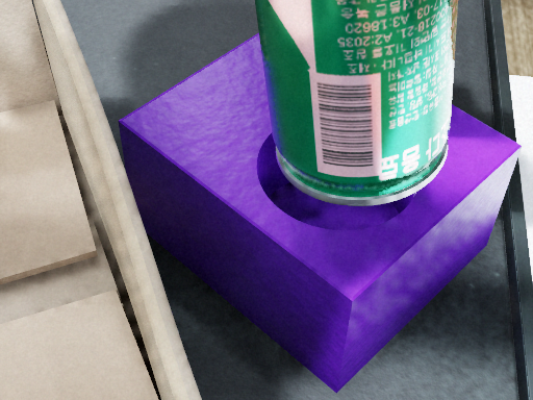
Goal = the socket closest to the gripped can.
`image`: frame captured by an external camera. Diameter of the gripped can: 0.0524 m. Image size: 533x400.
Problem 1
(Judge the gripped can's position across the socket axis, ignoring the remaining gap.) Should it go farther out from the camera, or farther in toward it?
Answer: Farther out from the camera, 15.5 mm.
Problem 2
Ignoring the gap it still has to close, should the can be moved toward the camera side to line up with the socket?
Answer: No
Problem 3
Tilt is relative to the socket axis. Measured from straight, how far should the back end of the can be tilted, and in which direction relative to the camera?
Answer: 3°, toward the camera
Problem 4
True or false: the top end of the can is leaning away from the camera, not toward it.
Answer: True
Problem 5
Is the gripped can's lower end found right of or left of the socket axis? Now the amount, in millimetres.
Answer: right, 6.3 mm
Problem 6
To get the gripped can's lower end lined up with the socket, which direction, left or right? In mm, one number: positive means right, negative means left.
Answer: -6.3
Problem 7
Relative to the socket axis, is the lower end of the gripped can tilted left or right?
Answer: right
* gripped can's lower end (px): (360, 146)
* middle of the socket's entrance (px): (338, 166)
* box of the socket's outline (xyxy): [256, 111, 419, 230]
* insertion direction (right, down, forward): [-0.02, 0.66, 0.75]
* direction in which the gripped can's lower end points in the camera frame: [0.10, 0.71, 0.70]
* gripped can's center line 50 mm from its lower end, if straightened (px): (381, 10)
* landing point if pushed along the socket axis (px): (352, 203)
